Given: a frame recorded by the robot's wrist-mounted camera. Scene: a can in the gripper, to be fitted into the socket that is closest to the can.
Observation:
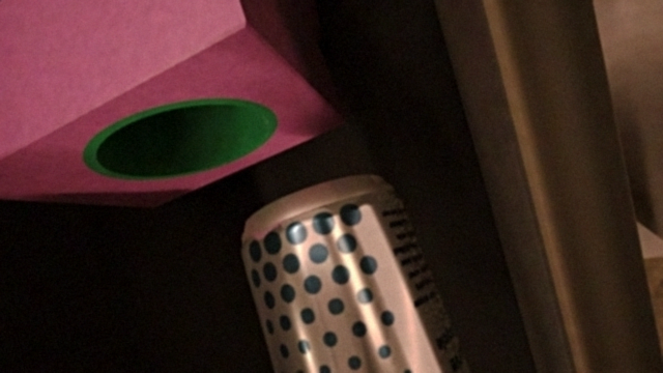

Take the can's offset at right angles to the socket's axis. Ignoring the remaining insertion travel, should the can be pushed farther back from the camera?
Yes.
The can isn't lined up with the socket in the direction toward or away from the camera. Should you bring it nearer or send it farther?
Farther
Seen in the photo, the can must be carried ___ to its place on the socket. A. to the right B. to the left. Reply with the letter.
B
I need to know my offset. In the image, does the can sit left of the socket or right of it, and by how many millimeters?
Right of it, 33.6 mm
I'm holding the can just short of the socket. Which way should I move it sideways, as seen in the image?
Left.
